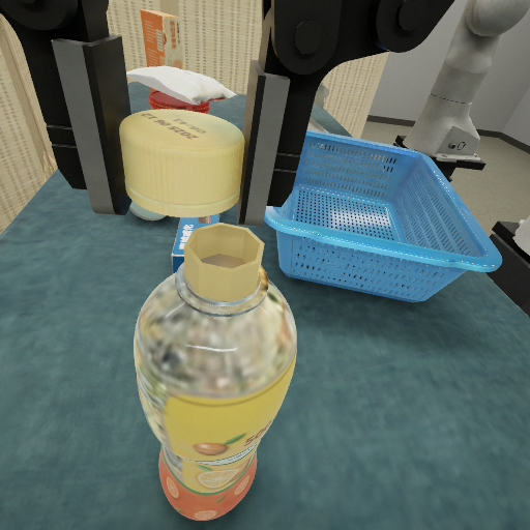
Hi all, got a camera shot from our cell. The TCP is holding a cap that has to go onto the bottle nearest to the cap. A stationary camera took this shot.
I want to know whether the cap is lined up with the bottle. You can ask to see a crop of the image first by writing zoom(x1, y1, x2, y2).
zoom(20, 100, 310, 390)
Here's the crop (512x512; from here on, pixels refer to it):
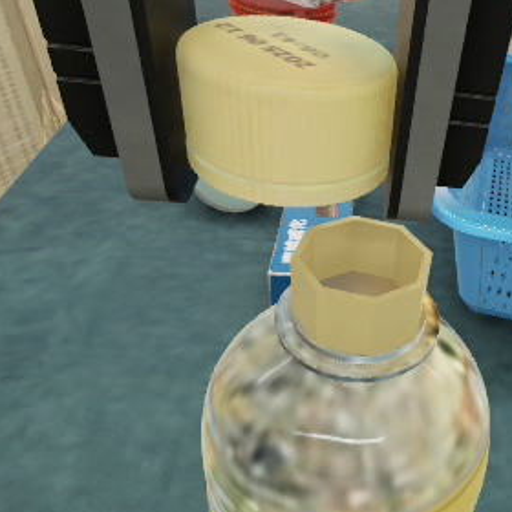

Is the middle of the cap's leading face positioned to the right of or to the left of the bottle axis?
left

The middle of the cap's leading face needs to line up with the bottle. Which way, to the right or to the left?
right

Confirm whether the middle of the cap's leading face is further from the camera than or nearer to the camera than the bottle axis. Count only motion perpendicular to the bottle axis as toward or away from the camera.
further

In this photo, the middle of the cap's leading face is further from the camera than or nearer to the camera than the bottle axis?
further

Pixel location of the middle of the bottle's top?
[363, 255]

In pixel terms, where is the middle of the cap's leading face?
[293, 155]

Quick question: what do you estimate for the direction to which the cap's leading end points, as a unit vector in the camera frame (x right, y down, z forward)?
[-0.15, 0.75, 0.64]

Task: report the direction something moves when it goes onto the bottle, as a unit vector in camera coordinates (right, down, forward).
[-0.14, 0.75, 0.64]

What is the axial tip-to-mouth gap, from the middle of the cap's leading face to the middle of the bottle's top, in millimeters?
17.0

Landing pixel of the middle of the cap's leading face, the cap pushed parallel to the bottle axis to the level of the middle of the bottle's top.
[295, 241]
